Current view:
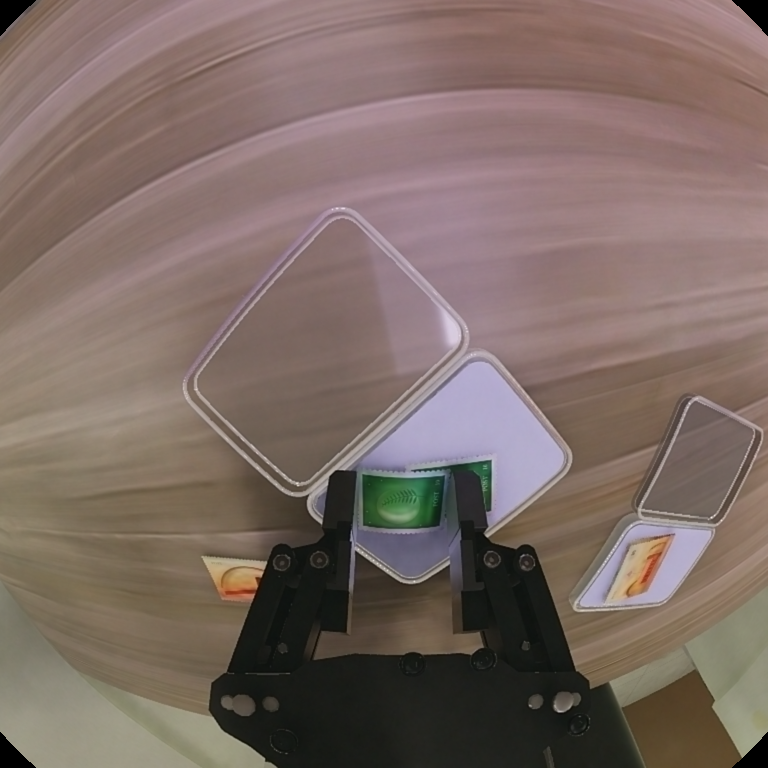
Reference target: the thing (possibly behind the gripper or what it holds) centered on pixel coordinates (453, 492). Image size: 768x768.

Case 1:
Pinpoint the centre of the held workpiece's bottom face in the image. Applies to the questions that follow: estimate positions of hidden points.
(402, 500)
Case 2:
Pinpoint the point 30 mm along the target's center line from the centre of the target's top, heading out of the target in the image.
(469, 552)
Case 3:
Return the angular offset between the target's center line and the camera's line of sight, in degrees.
34
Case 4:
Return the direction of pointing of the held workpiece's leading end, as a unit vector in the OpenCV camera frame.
[0.02, -0.26, 0.97]
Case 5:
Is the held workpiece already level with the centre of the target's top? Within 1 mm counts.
Yes
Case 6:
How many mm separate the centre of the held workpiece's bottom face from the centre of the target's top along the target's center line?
0.1 mm
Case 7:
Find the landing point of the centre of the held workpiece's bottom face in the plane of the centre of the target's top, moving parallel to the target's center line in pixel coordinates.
(402, 500)
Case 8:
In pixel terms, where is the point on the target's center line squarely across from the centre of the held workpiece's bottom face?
(453, 492)
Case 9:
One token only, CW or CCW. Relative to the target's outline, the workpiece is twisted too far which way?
CW
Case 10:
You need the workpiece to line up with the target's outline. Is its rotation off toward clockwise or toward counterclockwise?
It's off toward clockwise.
